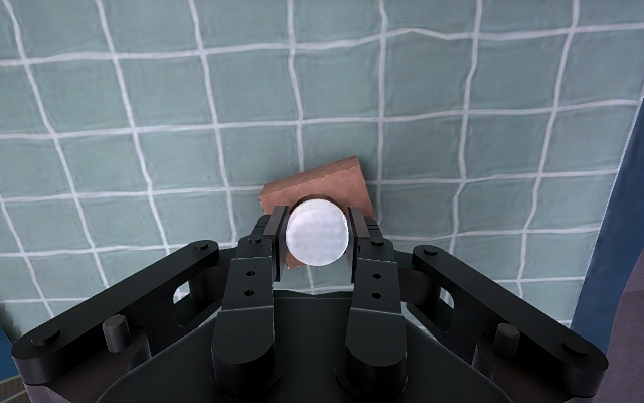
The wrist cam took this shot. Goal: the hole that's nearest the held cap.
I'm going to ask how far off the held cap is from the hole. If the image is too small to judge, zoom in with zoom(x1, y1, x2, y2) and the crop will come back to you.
zoom(260, 160, 370, 270)
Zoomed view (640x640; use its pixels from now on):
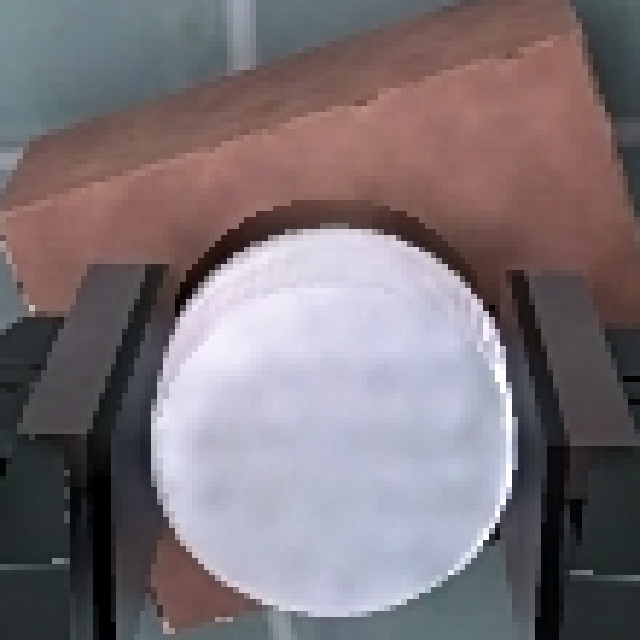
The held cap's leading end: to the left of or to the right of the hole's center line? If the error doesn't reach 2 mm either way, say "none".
none
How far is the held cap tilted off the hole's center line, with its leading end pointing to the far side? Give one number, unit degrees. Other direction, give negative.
2
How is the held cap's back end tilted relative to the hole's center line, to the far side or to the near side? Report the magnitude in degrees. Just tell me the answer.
near side, 2°
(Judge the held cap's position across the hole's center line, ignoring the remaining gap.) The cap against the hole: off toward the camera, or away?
toward the camera
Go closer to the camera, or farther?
Farther.
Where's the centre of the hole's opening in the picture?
[332, 356]
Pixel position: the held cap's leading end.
[334, 389]
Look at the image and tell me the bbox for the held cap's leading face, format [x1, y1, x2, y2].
[162, 225, 506, 543]
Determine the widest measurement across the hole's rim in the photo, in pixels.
333 px
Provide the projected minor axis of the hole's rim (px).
303 px
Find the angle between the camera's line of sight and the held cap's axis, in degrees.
24°
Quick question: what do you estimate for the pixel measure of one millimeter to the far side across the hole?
9.4
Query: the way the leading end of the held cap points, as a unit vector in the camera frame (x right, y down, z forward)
[0.00, -0.34, 0.94]
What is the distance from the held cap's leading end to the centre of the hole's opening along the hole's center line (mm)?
16 mm
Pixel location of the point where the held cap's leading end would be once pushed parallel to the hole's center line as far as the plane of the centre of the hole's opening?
[336, 313]
